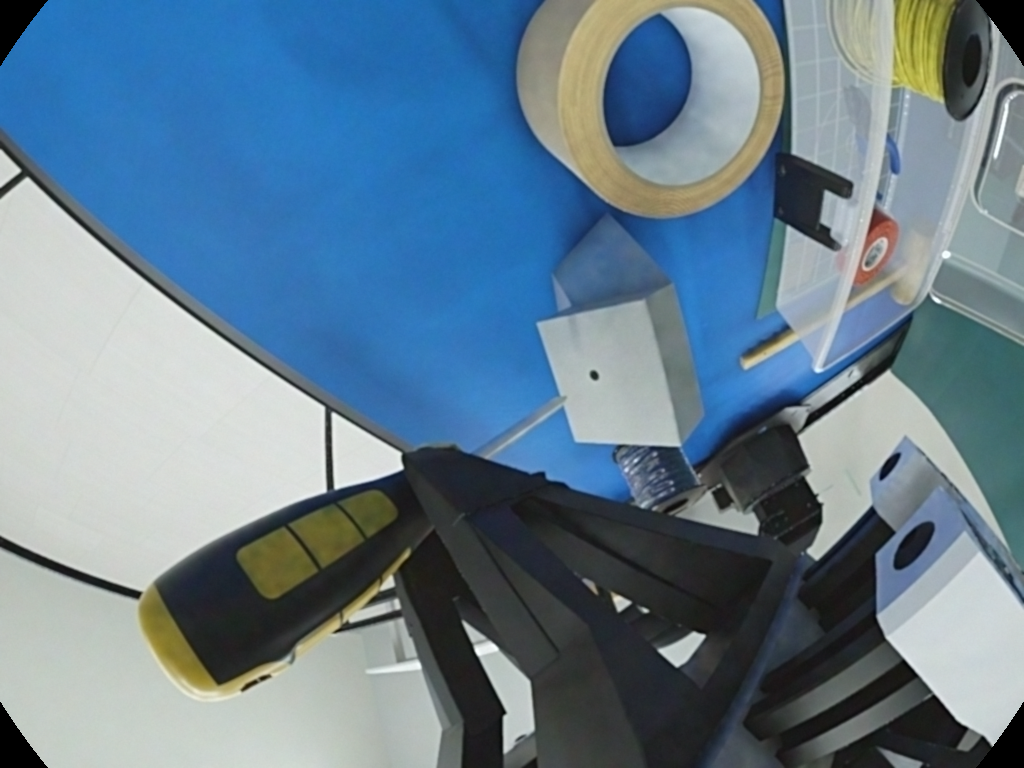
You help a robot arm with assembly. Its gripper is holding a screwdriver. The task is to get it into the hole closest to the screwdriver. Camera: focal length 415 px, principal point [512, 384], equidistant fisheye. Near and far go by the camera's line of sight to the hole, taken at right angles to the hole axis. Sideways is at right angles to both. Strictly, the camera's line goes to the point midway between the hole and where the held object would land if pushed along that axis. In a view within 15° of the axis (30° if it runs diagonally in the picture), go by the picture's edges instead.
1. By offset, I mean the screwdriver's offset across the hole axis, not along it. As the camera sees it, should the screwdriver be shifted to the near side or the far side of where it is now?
the near side

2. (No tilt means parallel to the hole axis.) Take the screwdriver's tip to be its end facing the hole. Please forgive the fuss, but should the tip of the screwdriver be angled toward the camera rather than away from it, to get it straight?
Yes

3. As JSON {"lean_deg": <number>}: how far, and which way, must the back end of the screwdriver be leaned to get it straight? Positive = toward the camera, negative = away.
{"lean_deg": -18}
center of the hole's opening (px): [594, 375]
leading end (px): [566, 397]
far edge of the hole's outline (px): [590, 378]
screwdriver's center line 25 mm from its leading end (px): [540, 415]
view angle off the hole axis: 41°
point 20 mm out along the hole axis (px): [568, 393]
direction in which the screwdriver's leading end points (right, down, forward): [0.50, -0.25, 0.83]
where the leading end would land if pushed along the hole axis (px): [591, 379]
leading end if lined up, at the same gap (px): [568, 393]
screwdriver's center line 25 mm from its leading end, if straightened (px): [527, 423]
